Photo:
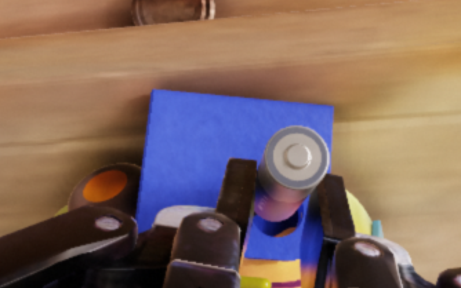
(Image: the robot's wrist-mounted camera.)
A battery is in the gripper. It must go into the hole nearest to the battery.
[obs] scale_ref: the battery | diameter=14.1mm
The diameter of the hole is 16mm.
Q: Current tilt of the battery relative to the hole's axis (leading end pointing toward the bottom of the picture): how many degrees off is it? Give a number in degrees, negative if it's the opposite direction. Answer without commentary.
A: 0.4
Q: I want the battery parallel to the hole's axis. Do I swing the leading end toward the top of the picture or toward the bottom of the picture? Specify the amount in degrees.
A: 0.4° up
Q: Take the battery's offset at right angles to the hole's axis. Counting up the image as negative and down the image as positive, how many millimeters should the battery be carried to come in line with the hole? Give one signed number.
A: +1.5 mm
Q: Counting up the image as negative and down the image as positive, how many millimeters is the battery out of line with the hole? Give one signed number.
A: -1.5 mm
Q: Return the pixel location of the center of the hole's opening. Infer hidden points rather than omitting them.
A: x=277, y=210
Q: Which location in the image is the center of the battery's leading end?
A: x=274, y=196
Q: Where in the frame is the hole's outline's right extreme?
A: x=303, y=210
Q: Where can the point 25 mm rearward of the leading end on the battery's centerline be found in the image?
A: x=284, y=179
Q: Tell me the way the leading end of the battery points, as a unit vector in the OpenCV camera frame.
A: [-0.08, 0.29, 0.95]
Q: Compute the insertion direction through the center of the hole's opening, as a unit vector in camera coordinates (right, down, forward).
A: [-0.08, 0.28, 0.96]
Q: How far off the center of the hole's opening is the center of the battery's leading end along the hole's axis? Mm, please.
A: Hard to tell from nearly end-on: probably 5 to 27 mm. A look from the side would help.
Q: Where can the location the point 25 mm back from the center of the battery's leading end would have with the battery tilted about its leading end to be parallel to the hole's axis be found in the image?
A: x=284, y=179
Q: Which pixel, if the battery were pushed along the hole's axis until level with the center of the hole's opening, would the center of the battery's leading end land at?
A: x=269, y=205
